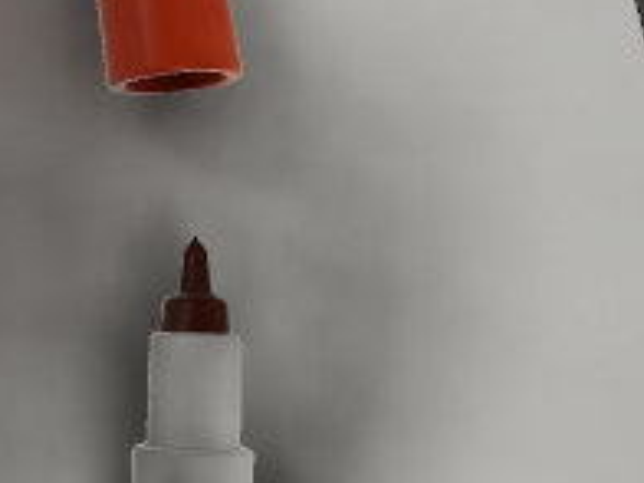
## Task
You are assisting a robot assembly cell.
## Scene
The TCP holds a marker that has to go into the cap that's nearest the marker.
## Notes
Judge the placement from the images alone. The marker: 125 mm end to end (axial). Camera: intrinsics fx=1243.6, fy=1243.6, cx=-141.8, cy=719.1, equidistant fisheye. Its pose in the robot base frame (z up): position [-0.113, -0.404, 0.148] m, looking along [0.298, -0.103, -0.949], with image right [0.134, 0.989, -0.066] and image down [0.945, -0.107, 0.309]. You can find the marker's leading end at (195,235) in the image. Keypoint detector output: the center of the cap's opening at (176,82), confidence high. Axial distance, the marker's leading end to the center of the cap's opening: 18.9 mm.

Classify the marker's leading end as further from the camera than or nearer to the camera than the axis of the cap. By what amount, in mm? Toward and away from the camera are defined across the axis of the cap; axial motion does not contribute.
Hard to tell from this view: somewhere between 4.0 mm nearer and 7.0 mm further. A closer look or another angle would help.
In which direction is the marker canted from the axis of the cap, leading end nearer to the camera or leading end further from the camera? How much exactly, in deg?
2.0 degrees further
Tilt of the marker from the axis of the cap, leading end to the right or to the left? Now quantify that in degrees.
6.8 degrees right
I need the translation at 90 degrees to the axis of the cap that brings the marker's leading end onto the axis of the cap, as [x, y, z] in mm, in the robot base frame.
[0.0, -0.1, 1.8]
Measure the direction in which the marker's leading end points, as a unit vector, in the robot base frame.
[-0.99, 0.12, 0.00]
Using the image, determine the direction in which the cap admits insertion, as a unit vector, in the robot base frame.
[-1.00, -0.01, 0.00]
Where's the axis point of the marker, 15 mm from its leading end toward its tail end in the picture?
(195,357)
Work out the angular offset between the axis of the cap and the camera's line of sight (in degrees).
80.3
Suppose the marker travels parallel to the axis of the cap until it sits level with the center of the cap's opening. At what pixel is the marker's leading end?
(174,85)
